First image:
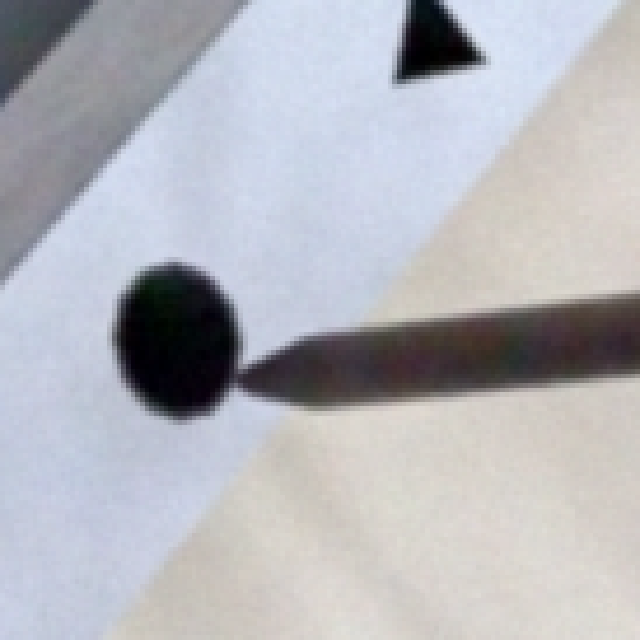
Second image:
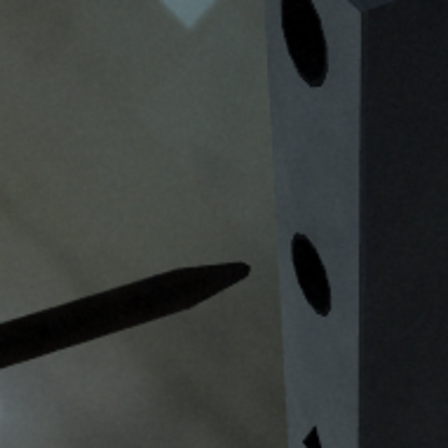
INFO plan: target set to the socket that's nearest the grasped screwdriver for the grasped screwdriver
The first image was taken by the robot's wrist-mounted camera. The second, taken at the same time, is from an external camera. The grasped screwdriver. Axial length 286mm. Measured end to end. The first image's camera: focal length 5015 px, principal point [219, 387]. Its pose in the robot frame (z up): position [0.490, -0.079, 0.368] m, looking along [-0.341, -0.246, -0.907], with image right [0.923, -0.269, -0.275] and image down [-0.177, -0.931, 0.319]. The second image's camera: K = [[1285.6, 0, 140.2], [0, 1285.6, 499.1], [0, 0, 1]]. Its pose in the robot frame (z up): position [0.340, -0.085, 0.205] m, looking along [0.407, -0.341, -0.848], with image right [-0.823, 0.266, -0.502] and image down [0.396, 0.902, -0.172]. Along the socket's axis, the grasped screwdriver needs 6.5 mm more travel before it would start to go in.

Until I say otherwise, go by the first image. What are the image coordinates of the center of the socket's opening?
[178, 341]
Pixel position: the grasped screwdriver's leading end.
[242, 382]
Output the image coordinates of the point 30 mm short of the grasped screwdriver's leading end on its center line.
[516, 348]
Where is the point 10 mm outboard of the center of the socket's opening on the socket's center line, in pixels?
[268, 324]
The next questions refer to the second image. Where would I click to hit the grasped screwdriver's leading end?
[251, 267]
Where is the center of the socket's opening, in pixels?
[310, 274]
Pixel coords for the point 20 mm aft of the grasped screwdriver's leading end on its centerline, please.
[96, 316]
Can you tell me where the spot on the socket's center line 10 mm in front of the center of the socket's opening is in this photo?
[235, 303]
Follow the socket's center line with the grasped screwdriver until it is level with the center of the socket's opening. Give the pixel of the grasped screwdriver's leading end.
[300, 249]
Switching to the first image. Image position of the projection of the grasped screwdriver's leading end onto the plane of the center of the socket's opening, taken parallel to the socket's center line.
[183, 392]
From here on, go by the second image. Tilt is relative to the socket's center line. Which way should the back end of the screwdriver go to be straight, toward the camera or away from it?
Away from the camera, by 3°.
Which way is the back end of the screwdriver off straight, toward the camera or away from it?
Toward the camera, by 3°.
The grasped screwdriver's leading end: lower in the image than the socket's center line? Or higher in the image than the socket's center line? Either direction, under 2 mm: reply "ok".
Higher
